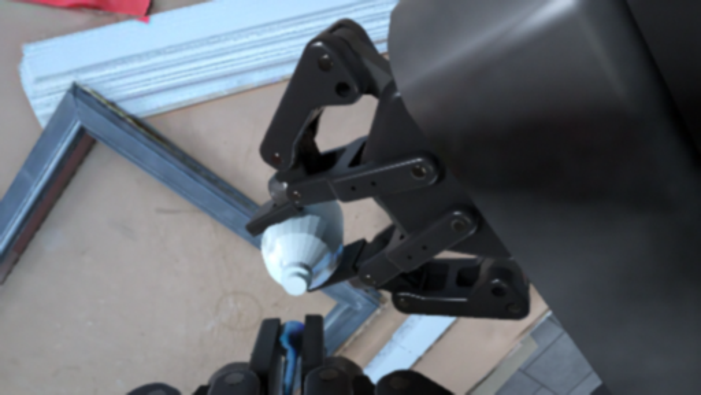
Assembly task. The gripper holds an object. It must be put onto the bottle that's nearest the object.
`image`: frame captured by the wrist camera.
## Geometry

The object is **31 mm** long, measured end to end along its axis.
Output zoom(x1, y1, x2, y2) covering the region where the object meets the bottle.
zoom(180, 205, 370, 395)
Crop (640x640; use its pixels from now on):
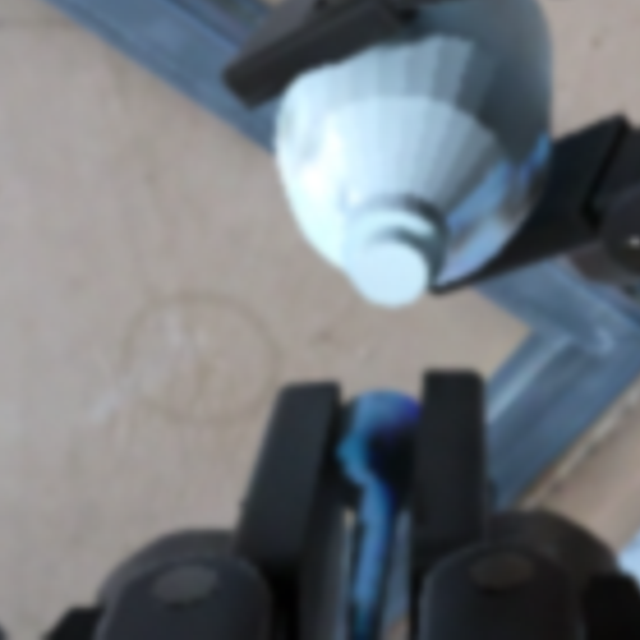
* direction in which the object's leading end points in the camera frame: [-0.05, -0.27, 0.96]
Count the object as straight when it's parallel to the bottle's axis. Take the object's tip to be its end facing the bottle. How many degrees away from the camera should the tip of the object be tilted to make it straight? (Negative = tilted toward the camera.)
-4°
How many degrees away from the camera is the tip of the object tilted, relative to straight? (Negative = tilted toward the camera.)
4°
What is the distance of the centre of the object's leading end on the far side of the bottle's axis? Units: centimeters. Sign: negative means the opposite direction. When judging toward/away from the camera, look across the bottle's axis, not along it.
0.90
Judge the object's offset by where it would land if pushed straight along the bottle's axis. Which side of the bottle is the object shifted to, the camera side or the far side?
The far side, 9.0 mm.
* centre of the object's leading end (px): (383, 442)
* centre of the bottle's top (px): (390, 274)
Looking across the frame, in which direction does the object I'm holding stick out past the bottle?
To the right.
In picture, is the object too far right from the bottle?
Yes
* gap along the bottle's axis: 2.00 cm
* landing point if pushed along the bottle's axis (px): (395, 338)
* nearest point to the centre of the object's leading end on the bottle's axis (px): (377, 372)
